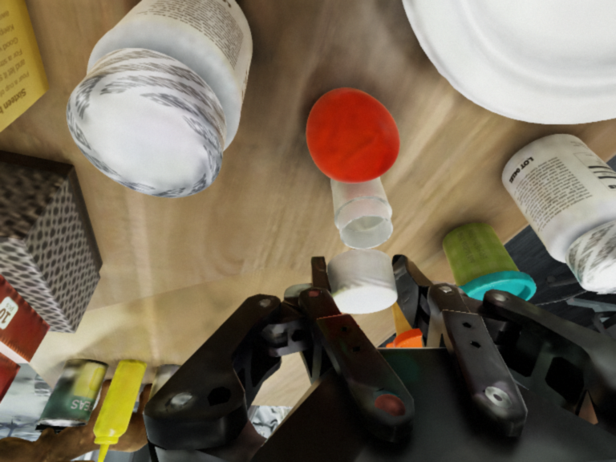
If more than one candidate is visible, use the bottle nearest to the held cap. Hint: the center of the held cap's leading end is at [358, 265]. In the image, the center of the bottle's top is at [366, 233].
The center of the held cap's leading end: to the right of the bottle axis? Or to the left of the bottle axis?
Left
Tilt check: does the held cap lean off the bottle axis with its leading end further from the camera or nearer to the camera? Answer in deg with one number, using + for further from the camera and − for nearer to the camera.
-4.8
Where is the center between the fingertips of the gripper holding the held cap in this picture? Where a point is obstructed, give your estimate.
[356, 270]
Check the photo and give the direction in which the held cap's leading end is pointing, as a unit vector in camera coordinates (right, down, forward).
[-0.03, -0.81, 0.59]
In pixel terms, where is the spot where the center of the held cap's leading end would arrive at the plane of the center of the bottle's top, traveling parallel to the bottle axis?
[353, 234]
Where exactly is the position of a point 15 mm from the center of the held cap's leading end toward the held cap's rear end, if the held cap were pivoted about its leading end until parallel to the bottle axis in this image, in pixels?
[363, 291]
